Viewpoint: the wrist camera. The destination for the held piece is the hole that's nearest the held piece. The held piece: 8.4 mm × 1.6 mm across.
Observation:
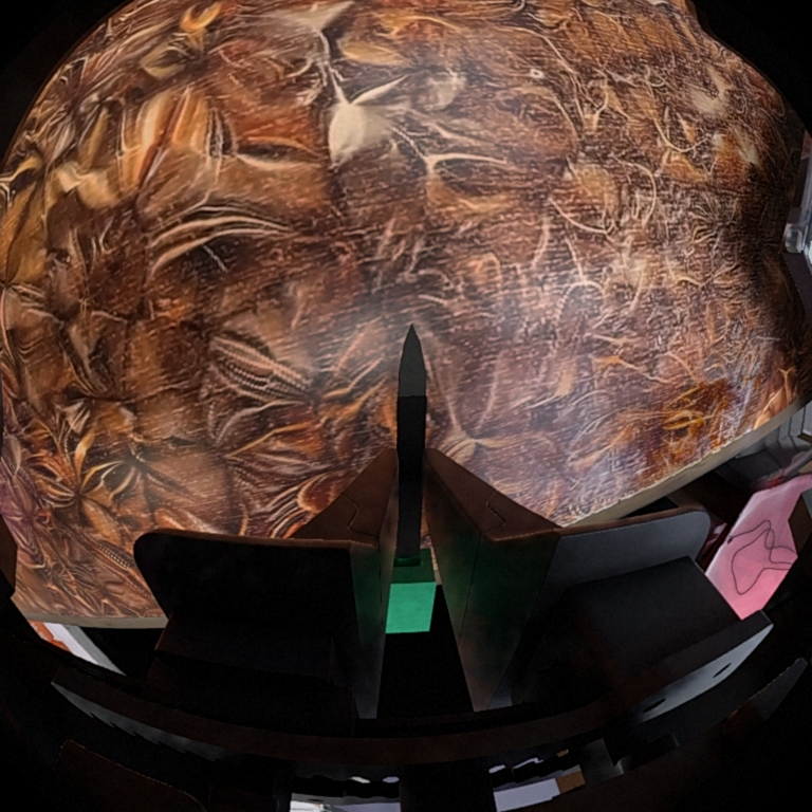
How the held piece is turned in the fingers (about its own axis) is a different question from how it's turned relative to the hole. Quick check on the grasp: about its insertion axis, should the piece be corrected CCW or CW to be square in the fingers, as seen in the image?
CW

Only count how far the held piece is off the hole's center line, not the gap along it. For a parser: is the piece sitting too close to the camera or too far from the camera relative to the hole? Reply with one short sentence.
It is too far from the camera.

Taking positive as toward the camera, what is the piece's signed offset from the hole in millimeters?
-2.6 mm

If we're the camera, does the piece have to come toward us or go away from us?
toward us

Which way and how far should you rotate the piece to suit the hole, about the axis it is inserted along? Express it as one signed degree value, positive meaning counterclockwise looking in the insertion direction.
-8.5°

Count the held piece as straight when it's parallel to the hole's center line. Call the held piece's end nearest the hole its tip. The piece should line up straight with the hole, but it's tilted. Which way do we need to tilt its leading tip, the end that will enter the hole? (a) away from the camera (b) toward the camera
a

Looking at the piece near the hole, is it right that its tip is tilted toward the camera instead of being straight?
Yes

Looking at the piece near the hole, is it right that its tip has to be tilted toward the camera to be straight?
No
